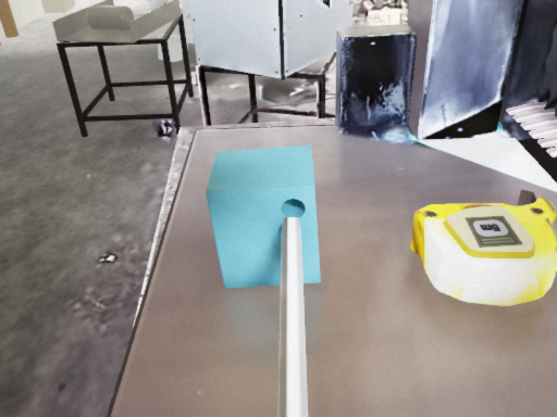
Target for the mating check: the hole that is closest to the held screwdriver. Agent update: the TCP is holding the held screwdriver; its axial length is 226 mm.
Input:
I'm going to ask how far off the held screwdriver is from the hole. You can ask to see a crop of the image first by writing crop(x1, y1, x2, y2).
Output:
crop(250, 170, 360, 280)
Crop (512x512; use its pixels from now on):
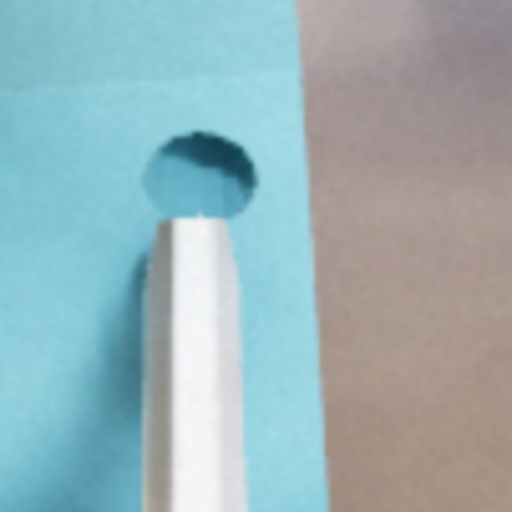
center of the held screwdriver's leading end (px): (191, 221)
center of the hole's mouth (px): (198, 179)
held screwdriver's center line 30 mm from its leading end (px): (187, 425)
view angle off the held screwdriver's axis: 32°
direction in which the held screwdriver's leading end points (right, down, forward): [0.03, -0.52, 0.86]
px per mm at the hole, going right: 11.4
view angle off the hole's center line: 33°
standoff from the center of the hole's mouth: 0.8 mm
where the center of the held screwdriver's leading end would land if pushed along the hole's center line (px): (191, 216)
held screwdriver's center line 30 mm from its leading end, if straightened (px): (193, 435)
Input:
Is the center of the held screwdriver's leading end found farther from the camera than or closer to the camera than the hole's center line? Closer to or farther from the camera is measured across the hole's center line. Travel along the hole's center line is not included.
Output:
farther
